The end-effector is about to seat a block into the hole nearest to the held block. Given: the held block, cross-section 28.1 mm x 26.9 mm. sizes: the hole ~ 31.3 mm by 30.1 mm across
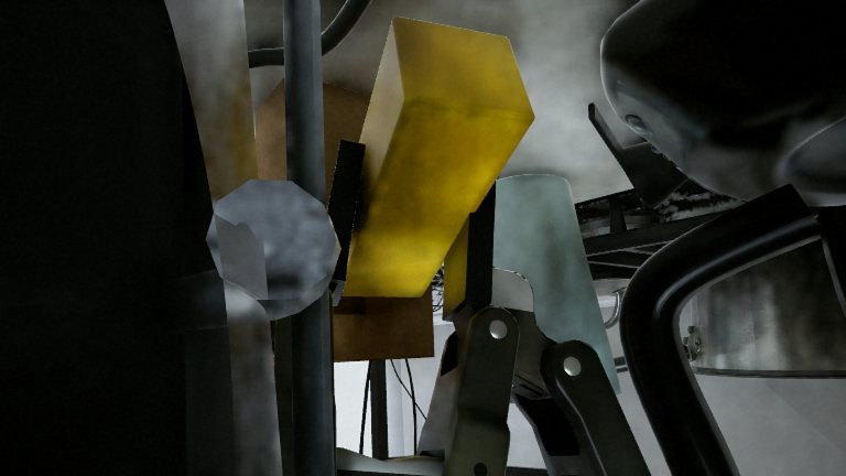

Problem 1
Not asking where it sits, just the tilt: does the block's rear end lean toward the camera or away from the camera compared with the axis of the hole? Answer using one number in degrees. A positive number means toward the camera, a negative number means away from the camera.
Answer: 10

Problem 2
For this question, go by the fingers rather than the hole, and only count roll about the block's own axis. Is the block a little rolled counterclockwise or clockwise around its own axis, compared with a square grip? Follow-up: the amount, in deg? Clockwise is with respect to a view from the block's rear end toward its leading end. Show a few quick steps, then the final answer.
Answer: Across its leading end, its midline runs from (336,260) to (417,263)
Square in the fingers, that would run from (336,254) to (417,269)
So it's rolled about 10° counterclockwise
Answer: counterclockwise, 10 degrees

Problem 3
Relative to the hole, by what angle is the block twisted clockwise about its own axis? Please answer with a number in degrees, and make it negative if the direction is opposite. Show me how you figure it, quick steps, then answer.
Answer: Across its leading end, its midline runs from (336,260) to (417,263)
Matched to the hole, that would run from (336,263) to (416,261)
So it's rolled about 4° clockwise
Answer: 4

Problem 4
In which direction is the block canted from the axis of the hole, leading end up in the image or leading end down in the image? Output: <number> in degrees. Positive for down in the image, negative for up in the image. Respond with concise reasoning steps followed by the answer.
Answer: Leading end at (378,262)
50 mm back along its center line: (419,165)
If it were straight, that would be at (476,233)
The difference has a component of 80.7 px up in the image
At about 3.84 px/mm, that's 80.7 / 3.84 = 21.0 mm
Its rear end leans asin(21.0 / 50) = 25° that way, so its leading end points down in the image
Answer: 25

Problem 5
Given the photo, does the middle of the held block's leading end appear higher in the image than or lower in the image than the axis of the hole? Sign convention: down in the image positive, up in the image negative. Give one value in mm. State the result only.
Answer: -0.6

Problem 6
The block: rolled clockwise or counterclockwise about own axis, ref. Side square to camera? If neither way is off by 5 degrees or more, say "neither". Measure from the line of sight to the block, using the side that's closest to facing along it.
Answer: counterclockwise

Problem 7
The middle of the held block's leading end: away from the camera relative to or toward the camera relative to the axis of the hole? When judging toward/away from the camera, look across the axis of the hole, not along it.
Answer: away

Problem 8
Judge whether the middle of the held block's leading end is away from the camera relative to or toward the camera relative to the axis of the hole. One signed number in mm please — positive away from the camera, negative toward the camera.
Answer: 4.5

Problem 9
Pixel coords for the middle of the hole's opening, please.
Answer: (354,270)

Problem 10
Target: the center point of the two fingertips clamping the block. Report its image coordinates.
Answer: (412,173)

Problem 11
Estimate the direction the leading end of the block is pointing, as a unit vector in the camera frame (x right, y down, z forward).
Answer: [-0.29, 0.54, 0.79]

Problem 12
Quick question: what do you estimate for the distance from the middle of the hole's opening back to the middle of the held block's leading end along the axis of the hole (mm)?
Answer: 9.4 mm

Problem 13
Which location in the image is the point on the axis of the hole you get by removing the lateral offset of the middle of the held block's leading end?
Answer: (367,267)

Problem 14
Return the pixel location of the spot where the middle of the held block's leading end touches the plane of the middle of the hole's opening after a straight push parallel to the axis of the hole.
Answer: (364,266)
